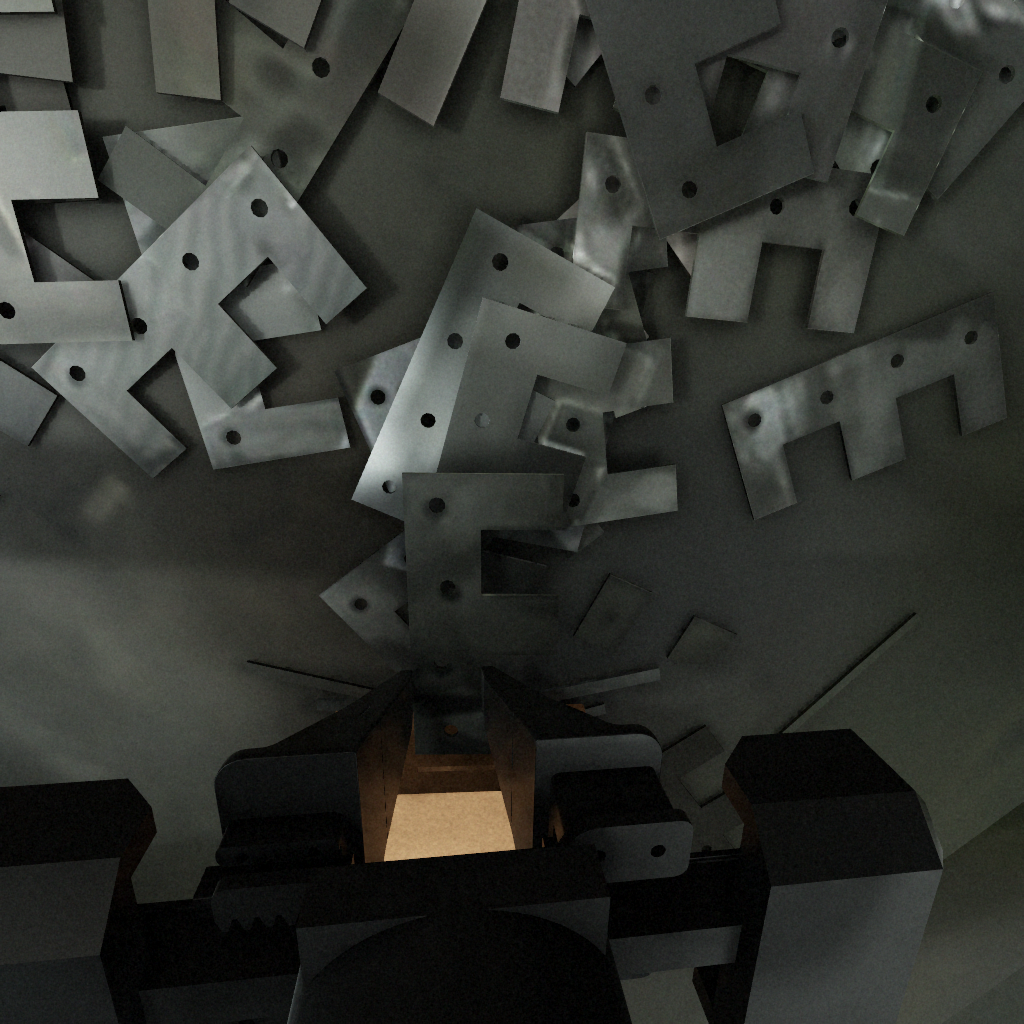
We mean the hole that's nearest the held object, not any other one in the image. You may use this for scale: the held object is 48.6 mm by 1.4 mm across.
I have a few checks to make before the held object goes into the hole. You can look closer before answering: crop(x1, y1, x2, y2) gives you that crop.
crop(150, 360, 690, 900)
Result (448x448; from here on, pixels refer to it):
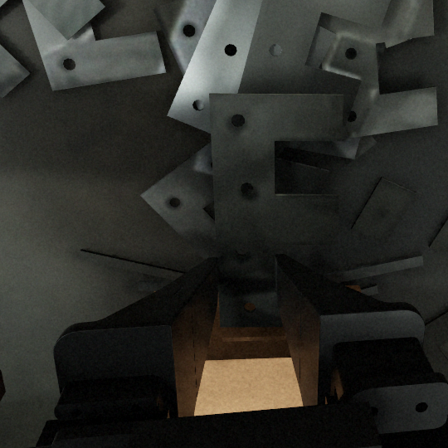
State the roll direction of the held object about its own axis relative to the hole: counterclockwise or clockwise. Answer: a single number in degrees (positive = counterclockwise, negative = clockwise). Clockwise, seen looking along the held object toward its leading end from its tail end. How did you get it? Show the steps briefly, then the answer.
Across its leading end, its midline runs from (220, 326) to (333, 326)
Matched to the hole, that would run from (219, 328) to (333, 323)
So it's rolled about 3° clockwise
=> -3
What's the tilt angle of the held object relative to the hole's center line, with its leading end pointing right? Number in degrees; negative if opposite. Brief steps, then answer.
Leading end at (277, 326)
50 mm back along its center line: (276, 222)
If it were straight, that would be at (278, 223)
The difference has a component of 1.9 px left
At about 2.53 px/mm, that's 1.9 / 2.53 = 0.8 mm
Its tail end leans asin(0.8 / 50) = 1° that way, so its leading end points right
=> 1
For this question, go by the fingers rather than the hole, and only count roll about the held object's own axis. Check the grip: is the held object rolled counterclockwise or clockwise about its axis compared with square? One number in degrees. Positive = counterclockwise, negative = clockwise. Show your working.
Across its leading end, its midline runs from (220, 326) to (333, 326)
Square in the fingers, that would run from (219, 330) to (333, 322)
So it's rolled about 6° clockwise
=> -6
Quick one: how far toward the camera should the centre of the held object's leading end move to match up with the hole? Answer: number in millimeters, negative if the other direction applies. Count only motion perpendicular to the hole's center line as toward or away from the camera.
-5.5
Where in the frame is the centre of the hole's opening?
(277, 338)
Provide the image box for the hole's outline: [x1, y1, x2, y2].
[221, 334, 333, 341]
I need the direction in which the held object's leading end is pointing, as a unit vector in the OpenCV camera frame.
[-0.01, 0.95, 0.30]
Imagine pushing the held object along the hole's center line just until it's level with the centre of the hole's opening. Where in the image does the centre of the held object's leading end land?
(276, 347)
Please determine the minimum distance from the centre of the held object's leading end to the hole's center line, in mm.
5.5 mm
